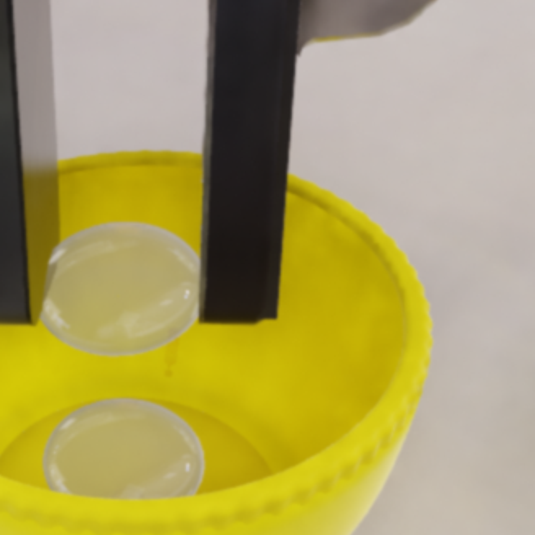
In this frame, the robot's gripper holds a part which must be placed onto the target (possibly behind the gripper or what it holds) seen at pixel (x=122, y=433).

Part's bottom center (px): (118, 305)
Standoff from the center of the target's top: 20 mm
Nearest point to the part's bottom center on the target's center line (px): (120, 314)
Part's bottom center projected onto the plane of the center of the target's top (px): (120, 424)
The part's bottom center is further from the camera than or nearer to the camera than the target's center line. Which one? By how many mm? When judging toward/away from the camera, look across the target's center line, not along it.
Further, 2 mm
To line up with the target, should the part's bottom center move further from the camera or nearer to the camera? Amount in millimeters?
Nearer, 2 mm
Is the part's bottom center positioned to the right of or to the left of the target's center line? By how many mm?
0 mm
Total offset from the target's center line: 2 mm
